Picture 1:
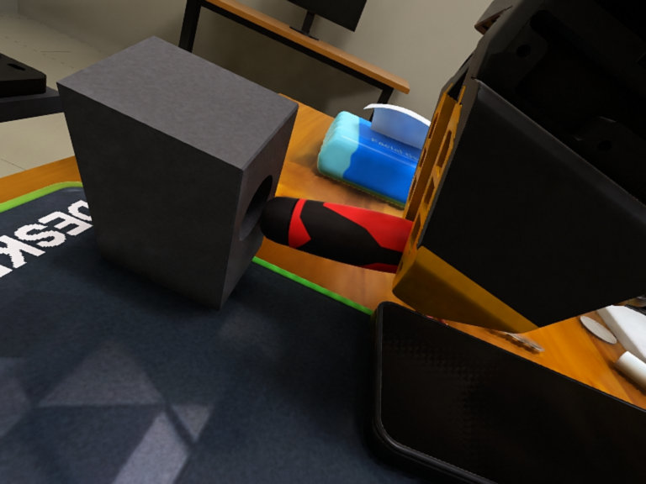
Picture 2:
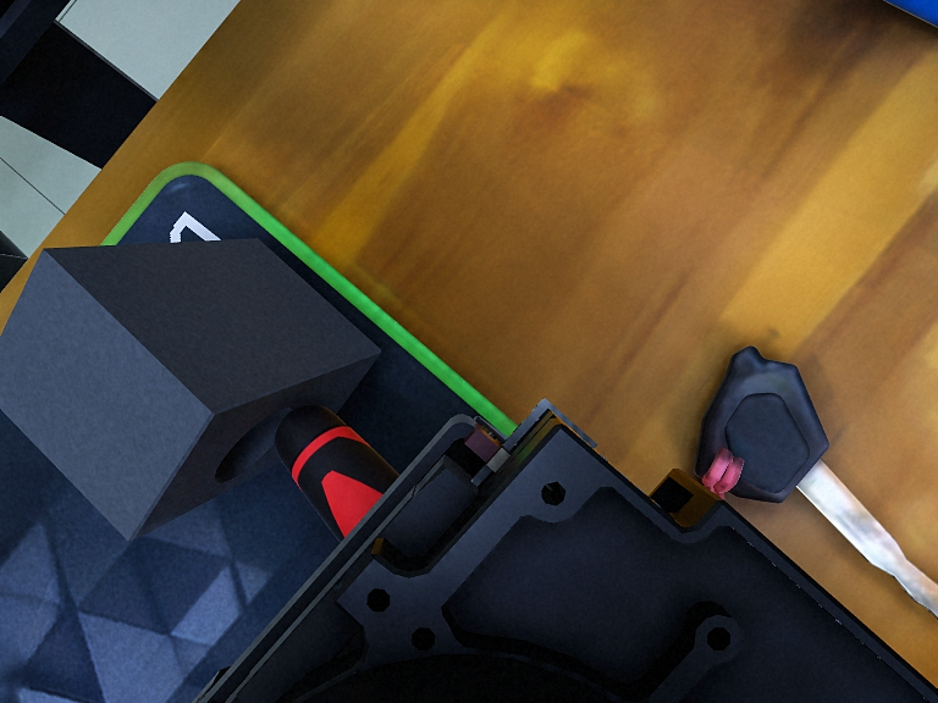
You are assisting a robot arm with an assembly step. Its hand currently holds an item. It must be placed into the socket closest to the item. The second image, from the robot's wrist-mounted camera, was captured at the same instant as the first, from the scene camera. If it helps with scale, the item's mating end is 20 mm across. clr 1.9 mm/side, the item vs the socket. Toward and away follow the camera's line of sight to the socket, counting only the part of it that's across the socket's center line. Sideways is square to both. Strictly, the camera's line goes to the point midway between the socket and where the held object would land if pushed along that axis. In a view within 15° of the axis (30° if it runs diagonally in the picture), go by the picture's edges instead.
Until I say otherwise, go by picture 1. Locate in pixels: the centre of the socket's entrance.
[256, 207]

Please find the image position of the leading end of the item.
[262, 215]

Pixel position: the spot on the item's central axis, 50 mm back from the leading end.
[399, 246]

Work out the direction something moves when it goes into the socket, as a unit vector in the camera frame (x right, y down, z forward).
[-0.90, -0.43, 0.01]

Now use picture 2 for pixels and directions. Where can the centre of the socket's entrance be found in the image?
[254, 445]

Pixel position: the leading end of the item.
[292, 418]

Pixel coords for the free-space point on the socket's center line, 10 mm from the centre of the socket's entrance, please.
[284, 473]

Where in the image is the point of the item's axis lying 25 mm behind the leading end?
[354, 489]

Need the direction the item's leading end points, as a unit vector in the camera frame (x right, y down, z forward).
[-0.67, -0.63, 0.39]

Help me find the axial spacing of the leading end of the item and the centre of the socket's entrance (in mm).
1 mm

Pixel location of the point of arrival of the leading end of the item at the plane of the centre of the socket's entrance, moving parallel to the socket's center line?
[290, 416]

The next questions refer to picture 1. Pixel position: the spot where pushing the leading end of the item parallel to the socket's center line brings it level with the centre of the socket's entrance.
[260, 214]

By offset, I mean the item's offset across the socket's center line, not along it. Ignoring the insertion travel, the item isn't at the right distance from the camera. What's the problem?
It's too far from the camera.

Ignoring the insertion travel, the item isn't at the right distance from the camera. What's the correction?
Bring it closer to the camera.

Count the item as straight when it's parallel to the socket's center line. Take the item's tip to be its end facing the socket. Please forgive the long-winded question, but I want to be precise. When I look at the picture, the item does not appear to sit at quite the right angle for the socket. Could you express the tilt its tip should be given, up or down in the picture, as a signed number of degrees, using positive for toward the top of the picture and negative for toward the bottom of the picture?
+12°

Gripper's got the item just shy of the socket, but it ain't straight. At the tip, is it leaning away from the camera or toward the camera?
Away
